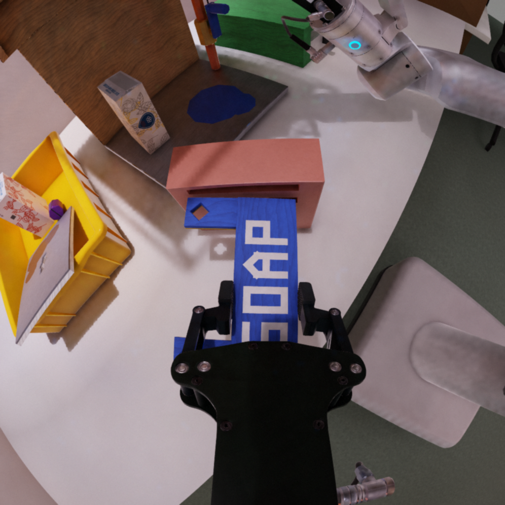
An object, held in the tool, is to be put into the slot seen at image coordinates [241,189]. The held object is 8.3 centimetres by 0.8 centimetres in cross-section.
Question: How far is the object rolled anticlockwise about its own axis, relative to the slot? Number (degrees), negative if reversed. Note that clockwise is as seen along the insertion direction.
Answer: -6

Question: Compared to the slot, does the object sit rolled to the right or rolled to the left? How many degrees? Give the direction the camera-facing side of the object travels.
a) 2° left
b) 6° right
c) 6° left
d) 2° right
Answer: b

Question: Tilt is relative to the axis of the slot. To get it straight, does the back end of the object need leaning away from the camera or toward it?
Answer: Away from the camera

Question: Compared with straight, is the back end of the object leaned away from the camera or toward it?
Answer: Toward the camera
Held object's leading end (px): (241, 199)
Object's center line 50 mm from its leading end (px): (238, 262)
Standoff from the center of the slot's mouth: 3.8 mm
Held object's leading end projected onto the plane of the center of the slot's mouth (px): (241, 195)
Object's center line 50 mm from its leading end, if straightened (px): (239, 263)

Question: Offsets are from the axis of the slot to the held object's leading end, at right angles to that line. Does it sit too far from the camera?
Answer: Yes.

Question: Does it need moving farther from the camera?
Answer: No.
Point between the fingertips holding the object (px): (265, 295)
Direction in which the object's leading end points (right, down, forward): [0.03, -0.96, 0.28]
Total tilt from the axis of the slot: 2°
